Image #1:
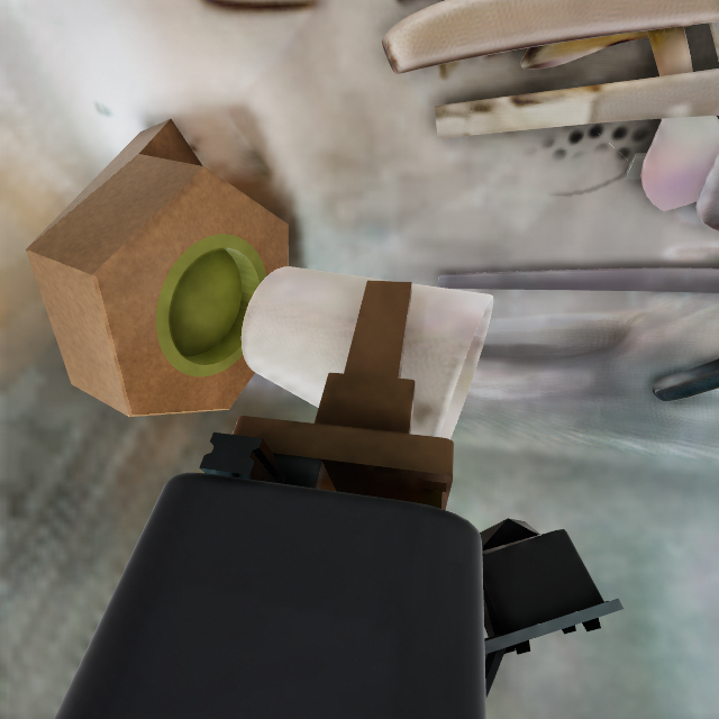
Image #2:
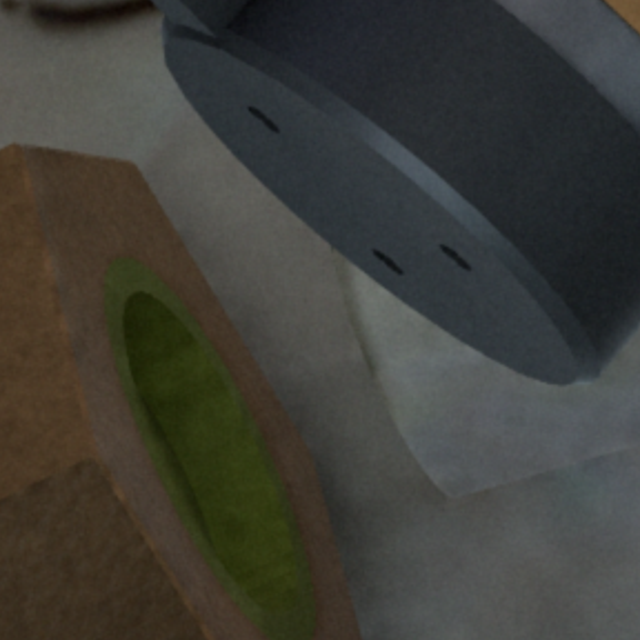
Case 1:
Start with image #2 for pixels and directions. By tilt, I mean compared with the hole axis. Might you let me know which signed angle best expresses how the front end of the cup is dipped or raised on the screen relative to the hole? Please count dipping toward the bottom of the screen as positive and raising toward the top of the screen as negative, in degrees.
-2°

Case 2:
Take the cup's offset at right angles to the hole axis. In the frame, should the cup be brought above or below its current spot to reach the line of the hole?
Below

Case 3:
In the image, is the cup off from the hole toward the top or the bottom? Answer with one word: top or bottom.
top

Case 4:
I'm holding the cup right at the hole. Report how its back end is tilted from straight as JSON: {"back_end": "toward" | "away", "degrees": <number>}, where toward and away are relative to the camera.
{"back_end": "away", "degrees": 2}

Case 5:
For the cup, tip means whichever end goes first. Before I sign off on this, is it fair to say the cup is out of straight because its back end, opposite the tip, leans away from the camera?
Yes

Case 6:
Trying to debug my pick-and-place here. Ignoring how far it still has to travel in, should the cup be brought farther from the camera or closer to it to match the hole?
Closer

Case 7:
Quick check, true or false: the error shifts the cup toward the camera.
False
